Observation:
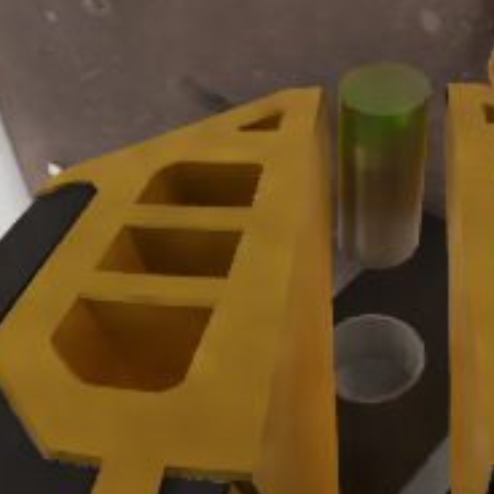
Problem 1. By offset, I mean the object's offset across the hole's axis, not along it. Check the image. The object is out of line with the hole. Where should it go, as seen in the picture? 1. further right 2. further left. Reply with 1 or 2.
2

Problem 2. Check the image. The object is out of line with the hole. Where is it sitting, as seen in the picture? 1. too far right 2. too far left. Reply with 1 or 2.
1

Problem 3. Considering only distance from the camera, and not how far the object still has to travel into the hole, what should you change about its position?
Move it closer to the camera

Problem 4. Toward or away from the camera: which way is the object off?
Away from the camera
